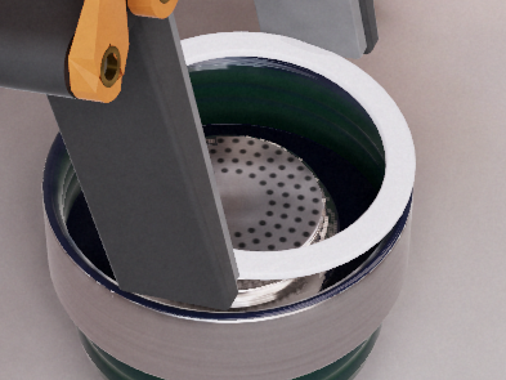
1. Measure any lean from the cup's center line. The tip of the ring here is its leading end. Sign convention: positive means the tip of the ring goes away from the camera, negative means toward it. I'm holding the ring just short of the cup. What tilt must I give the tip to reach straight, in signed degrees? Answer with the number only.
-2.7

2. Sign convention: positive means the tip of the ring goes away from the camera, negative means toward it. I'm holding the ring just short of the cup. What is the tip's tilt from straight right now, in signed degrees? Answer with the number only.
2.7

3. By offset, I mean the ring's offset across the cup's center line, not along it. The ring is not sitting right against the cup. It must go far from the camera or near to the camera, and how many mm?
Far from the camera, by 1.1 mm.

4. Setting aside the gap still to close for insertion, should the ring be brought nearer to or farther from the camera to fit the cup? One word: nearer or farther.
farther

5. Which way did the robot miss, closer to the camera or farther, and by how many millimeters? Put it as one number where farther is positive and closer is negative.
-1.1 mm

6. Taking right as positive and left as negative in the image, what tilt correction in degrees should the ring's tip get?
4.7°

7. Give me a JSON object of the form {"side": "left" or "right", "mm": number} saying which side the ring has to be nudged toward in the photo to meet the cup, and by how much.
{"side": "left", "mm": 4.6}
